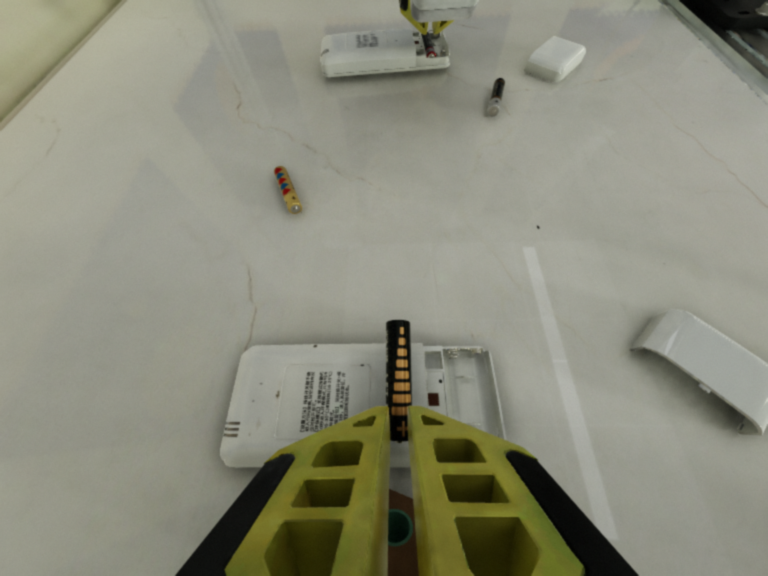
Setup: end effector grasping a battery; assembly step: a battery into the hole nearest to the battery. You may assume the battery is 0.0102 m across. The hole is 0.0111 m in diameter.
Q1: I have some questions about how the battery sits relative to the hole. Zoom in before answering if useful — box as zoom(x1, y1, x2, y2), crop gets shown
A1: zoom(240, 306, 510, 576)
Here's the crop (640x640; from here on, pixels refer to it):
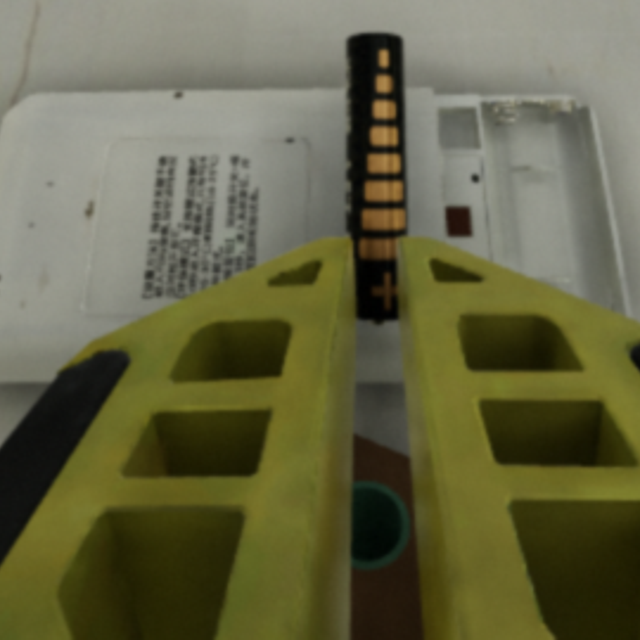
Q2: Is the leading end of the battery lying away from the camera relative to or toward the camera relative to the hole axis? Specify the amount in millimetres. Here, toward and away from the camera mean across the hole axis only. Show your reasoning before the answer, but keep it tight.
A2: Leading end at x=377, y=322, hole at x=366, y=522
Gap along the axis ≈ 29.2 mm
Pushed straight in, it lands at x=380, y=492
Its miss has a component of 30.2 px away from the camera
Scale that way ≈ 6.33 px/mm
Offset = 30.2 / 6.33 = 4.8 mm
=> Away, 4.8 mm
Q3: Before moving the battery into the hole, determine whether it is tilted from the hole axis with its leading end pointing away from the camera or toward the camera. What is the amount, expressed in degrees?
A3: Toward, 24 deg
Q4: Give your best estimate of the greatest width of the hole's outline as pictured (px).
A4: 74 px
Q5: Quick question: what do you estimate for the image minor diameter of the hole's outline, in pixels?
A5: 72 px
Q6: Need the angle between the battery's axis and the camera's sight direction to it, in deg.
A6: 78 deg
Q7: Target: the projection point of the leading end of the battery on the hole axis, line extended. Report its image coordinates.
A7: x=362, y=345
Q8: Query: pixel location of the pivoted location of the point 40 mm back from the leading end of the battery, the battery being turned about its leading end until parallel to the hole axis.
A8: x=373, y=71
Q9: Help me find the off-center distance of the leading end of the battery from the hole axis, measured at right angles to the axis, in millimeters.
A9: 5.3 mm
